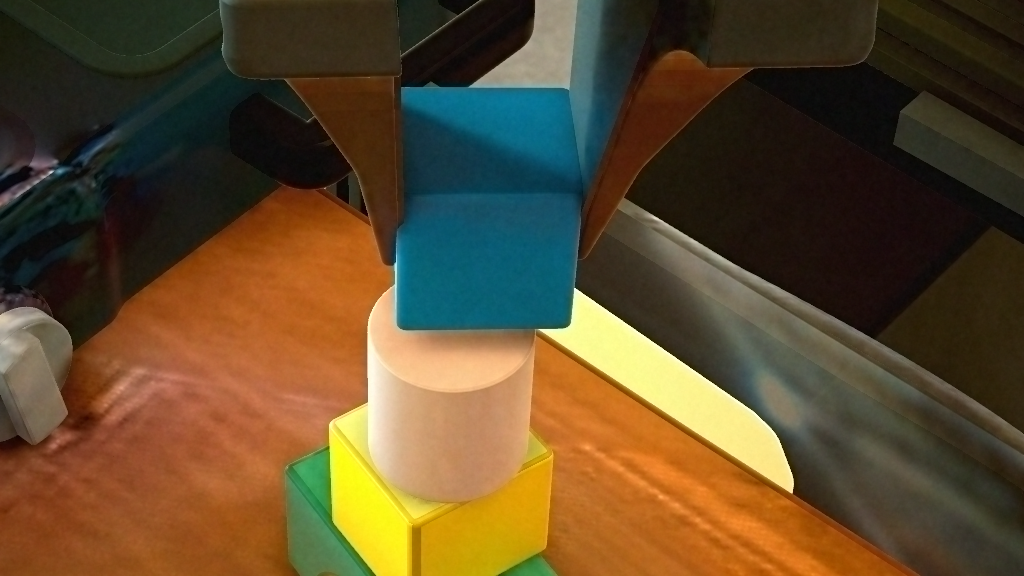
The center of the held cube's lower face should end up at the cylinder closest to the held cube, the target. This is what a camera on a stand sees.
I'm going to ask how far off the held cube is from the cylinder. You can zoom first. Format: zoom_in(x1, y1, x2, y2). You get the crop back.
zoom_in(210, 0, 670, 460)
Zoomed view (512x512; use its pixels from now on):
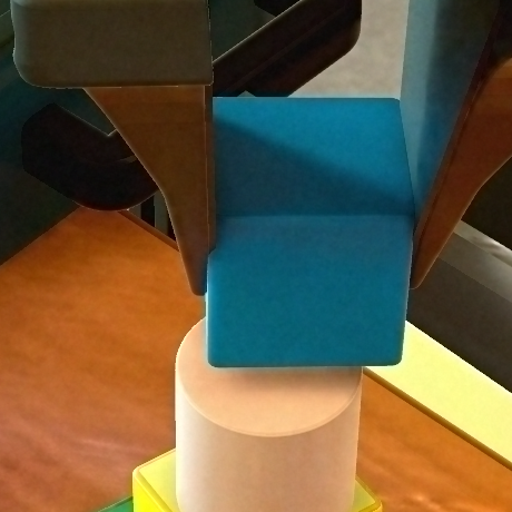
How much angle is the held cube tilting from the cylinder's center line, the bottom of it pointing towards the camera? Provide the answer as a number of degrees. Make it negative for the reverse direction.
+5.0
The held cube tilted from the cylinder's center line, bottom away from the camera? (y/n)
No
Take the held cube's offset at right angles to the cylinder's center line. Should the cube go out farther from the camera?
No
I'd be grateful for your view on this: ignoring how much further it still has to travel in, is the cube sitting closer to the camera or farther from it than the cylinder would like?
farther
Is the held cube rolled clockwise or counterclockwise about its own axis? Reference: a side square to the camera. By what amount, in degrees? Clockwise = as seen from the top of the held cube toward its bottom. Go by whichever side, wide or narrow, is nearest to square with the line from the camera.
4.5 deg counterclockwise
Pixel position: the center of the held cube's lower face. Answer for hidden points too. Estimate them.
(300, 304)
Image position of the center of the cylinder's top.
(269, 364)
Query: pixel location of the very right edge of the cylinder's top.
(363, 368)
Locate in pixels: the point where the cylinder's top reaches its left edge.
(174, 361)
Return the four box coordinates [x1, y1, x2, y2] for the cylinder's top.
[175, 298, 362, 434]
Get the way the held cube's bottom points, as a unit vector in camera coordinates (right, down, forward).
[-0.04, 0.75, 0.65]
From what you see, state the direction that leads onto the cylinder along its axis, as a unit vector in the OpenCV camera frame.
[-0.04, 0.70, 0.72]
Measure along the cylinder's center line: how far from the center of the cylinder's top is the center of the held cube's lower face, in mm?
5 mm
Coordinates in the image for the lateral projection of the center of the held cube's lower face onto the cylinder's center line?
(270, 339)
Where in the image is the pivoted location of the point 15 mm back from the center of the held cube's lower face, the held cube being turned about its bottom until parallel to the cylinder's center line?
(303, 234)
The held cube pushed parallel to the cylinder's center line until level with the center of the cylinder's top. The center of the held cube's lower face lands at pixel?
(299, 329)
